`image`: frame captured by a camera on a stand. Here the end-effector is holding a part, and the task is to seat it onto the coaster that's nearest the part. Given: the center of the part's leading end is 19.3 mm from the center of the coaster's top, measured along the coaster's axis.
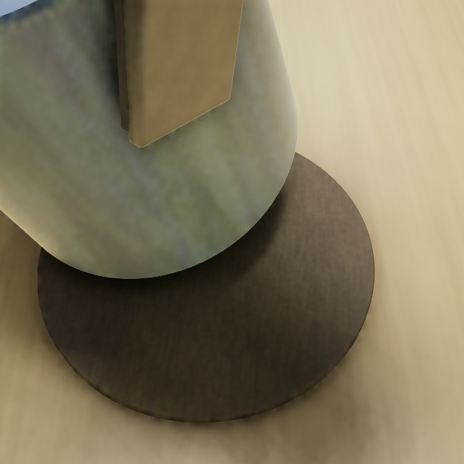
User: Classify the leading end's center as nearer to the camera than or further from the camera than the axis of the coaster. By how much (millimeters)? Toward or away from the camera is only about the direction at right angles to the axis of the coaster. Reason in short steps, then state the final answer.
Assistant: Leading end at [150, 140], coaster at [206, 253]
Gap along the axis ≈ 19.3 mm
Pushed straight on, it lands at [157, 180]
Its miss has a component of 78.4 px further from the camera
Scale that way ≈ 2.53 px/mm
Offset = 78.4 / 2.53 = 31.0 mm
Answer: 31.0 mm further

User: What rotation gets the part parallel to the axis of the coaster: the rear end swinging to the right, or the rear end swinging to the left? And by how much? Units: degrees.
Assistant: 12° right

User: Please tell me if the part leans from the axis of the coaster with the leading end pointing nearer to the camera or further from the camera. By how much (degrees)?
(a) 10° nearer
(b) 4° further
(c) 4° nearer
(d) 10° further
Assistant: d
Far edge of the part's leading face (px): [132, 28]
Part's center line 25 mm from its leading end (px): [120, 91]
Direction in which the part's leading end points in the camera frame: [0.19, 0.37, 0.91]
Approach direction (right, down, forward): [0.00, 0.56, 0.83]
